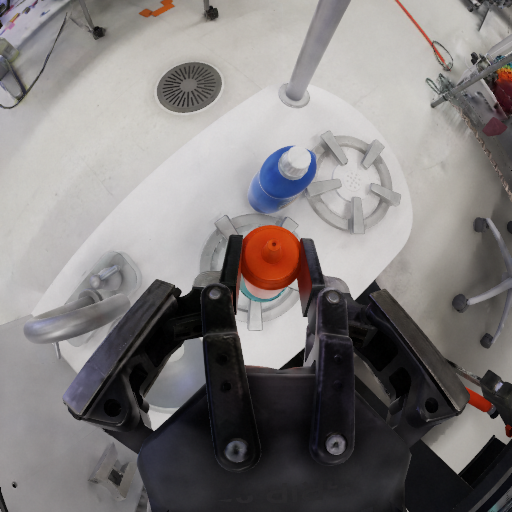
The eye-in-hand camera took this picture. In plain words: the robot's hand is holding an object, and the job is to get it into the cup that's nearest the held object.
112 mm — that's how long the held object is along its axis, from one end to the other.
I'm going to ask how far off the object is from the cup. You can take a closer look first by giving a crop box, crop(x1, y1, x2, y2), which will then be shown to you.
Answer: crop(180, 220, 340, 380)
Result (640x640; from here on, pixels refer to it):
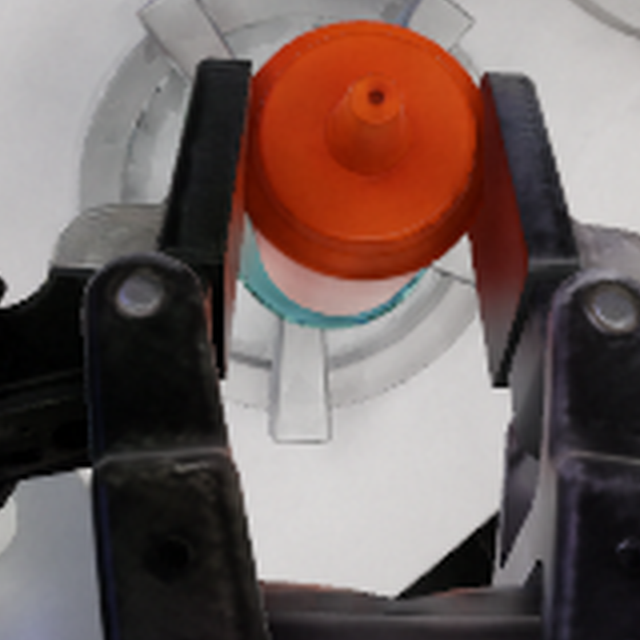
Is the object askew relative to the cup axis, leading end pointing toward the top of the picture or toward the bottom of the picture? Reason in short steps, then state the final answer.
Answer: Leading end at [339, 233]
50 mm back along its center line: [350, 193]
If it were straight, that would be at [378, 272]
The difference has a component of 77.8 px toward the top of the picture
At about 6.03 px/mm, that's 77.8 / 6.03 = 12.9 mm
Its back end leans asin(12.9 / 50) = 15° that way, so its leading end points toward the bottom of the picture
So: down
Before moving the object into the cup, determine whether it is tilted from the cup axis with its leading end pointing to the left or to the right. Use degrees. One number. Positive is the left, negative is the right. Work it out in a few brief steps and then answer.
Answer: Leading end at [339, 233]
50 mm back along its center line: [350, 193]
If it were straight, that would be at [378, 272]
The difference has a component of 25.8 px to the left
At about 6.01 px/mm, that's 25.8 / 6.01 = 4.3 mm
Its back end leans asin(4.3 / 50) = 5° that way, so its leading end points to the right
So: -5
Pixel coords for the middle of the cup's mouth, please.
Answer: [332, 225]
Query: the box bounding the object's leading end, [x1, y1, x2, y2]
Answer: [257, 153, 420, 315]
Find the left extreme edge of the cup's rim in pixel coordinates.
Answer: [229, 226]
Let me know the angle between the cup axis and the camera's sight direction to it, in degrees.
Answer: 10°
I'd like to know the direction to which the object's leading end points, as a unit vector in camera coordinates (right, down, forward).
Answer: [0.00, 0.22, 0.98]
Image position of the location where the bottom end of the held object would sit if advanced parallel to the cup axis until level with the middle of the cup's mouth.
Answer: [332, 226]
